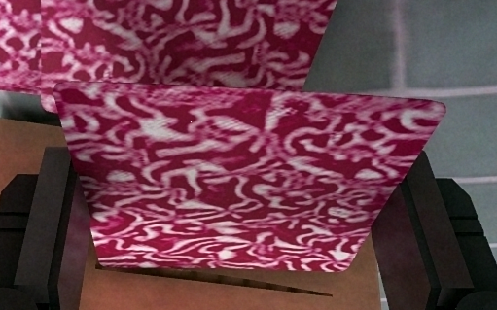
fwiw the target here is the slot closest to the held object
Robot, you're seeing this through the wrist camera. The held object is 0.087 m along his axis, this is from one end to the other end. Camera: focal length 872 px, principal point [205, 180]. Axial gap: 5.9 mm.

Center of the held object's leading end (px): [223, 268]
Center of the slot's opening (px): [217, 278]
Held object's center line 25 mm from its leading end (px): [228, 233]
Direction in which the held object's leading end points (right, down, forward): [-0.03, 0.38, 0.92]
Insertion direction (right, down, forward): [-0.25, 0.48, 0.84]
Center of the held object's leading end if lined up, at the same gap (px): [224, 268]
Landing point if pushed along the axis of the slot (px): [216, 278]

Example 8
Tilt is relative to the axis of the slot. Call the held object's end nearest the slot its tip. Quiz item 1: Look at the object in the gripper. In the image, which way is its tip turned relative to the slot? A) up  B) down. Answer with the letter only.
A

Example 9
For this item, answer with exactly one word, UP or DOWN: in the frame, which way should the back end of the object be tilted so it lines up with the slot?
UP

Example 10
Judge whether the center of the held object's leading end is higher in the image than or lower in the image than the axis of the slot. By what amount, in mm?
0.1 mm lower

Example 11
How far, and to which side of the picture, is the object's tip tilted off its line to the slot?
13.0° to the right

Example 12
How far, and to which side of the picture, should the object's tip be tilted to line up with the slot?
13.0° to the left

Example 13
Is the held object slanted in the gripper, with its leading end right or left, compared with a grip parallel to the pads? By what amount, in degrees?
0.1° right
